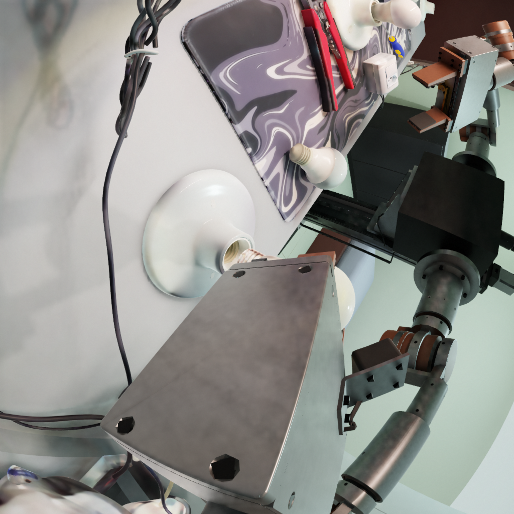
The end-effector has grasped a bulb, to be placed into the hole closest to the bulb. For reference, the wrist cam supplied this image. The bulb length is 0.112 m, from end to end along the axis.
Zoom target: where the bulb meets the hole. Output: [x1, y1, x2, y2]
[180, 190, 280, 290]
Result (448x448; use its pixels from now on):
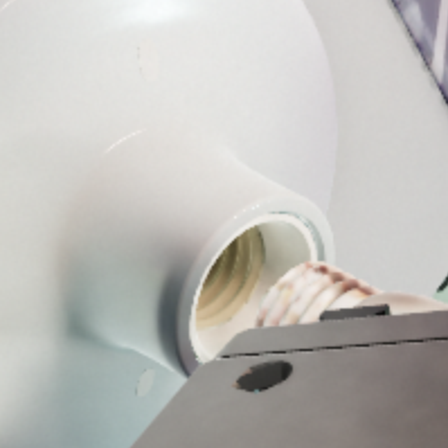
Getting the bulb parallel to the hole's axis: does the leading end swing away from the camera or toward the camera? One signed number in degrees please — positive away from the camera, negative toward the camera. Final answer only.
1
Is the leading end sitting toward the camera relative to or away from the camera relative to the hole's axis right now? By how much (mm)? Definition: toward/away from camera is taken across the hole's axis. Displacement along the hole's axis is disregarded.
0.2 mm away
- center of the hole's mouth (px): [260, 297]
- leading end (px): [270, 303]
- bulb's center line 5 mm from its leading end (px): [287, 313]
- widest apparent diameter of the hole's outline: 182 px
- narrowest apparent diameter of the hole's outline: 112 px
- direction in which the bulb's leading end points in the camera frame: [-0.74, -0.40, 0.55]
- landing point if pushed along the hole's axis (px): [261, 298]
